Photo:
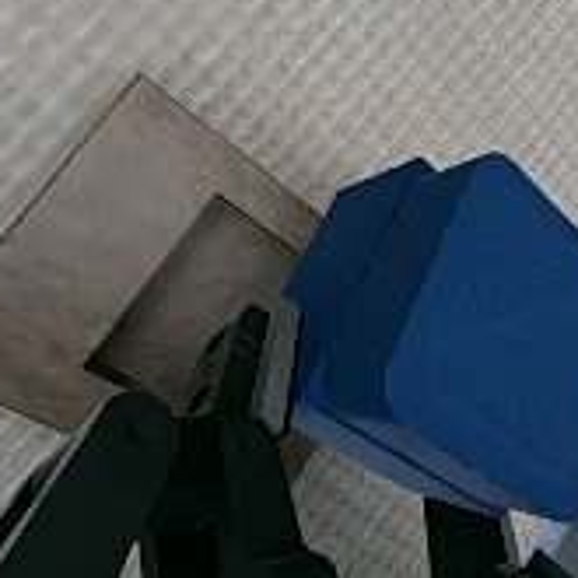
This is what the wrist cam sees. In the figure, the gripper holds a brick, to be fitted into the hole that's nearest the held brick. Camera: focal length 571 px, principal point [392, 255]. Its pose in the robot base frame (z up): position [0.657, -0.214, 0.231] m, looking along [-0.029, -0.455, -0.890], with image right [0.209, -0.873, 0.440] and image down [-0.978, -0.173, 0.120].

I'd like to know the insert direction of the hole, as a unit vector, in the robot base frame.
[0.00, 0.00, -1.00]
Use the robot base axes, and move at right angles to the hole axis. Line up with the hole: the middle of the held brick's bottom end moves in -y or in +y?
+y
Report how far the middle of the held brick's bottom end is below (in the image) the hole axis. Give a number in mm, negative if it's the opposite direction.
-2.4
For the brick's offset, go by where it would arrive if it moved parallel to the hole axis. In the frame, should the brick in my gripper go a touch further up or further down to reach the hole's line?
down
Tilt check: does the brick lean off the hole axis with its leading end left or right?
Left
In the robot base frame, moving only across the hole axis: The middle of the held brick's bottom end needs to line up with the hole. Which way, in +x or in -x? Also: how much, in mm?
-x, 9.6 mm
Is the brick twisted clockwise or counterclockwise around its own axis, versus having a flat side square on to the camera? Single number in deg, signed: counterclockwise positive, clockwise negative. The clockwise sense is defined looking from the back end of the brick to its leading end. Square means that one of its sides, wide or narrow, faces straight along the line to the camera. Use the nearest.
-31
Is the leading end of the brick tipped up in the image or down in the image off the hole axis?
Down
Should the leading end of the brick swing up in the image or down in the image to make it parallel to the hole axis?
Up
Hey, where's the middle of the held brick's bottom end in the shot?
[373, 340]
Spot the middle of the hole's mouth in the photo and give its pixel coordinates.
[238, 331]
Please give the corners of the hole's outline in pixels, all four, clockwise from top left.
[216, 191], [366, 302], [259, 460], [80, 367]
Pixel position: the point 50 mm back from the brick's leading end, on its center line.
[504, 336]
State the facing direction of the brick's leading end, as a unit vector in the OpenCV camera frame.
[-0.60, 0.13, 0.79]
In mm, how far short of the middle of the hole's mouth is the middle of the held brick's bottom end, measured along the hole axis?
Hard to tell from this far: probably 25 to 45 mm. A closer look would help.
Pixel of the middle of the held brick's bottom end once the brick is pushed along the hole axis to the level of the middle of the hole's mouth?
[330, 314]
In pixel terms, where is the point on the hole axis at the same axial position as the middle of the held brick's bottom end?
[265, 364]
